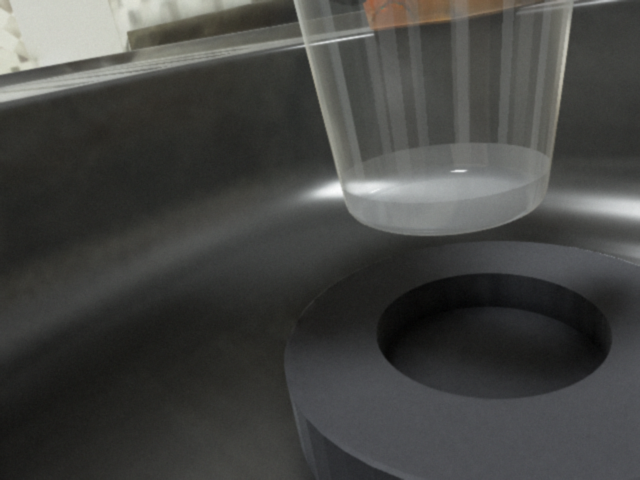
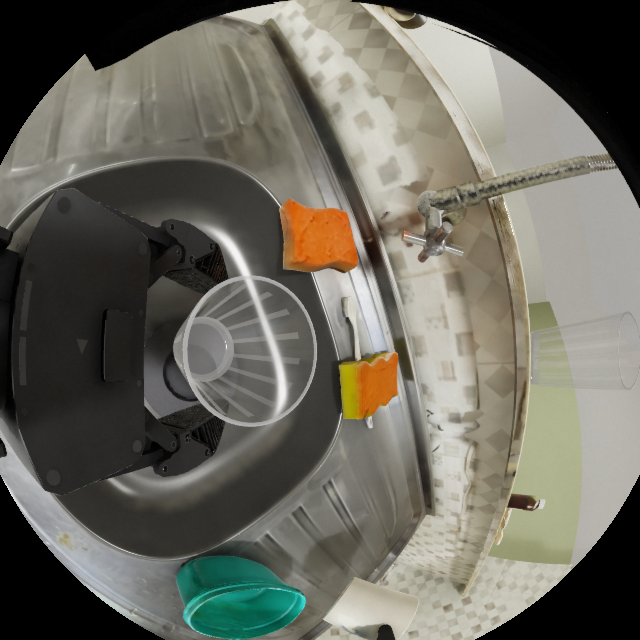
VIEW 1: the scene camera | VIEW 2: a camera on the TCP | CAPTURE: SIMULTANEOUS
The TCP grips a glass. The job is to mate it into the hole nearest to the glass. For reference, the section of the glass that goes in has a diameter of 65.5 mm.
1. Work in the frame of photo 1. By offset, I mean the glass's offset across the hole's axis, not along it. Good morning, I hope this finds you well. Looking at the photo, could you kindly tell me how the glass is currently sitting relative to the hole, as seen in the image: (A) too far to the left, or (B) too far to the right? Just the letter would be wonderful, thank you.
A
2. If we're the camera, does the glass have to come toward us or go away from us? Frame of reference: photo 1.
toward us
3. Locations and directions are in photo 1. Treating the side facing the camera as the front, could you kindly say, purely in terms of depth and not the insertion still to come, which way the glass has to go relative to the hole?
Toward the front
